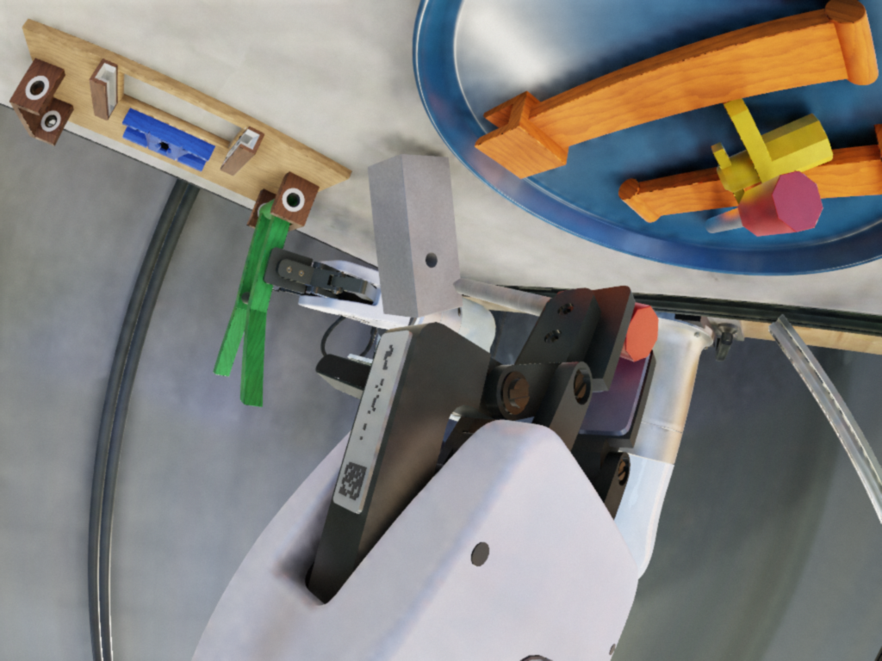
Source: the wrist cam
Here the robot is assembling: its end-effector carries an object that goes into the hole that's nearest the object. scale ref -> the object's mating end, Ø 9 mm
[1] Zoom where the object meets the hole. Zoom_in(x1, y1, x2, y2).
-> zoom_in(410, 230, 520, 340)
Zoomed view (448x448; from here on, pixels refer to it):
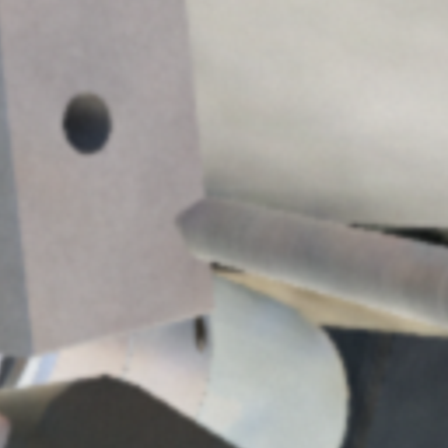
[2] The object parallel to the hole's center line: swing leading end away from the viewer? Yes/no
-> No
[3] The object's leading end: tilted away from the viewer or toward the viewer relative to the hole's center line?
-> Away
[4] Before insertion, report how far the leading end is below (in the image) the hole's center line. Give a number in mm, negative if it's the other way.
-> 15.0
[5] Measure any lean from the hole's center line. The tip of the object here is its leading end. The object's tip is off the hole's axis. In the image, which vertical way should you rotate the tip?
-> Down
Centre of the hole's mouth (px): (87, 123)
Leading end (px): (184, 222)
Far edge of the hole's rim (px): (111, 123)
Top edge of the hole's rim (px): (87, 91)
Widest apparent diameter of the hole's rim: 63 px
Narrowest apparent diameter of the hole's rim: 48 px
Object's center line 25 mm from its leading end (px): (270, 243)
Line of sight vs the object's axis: 28.1°
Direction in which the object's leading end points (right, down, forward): [-0.43, -0.21, 0.88]
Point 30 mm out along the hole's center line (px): (224, 118)
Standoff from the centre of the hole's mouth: 21.7 mm
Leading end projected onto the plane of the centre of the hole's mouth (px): (88, 219)
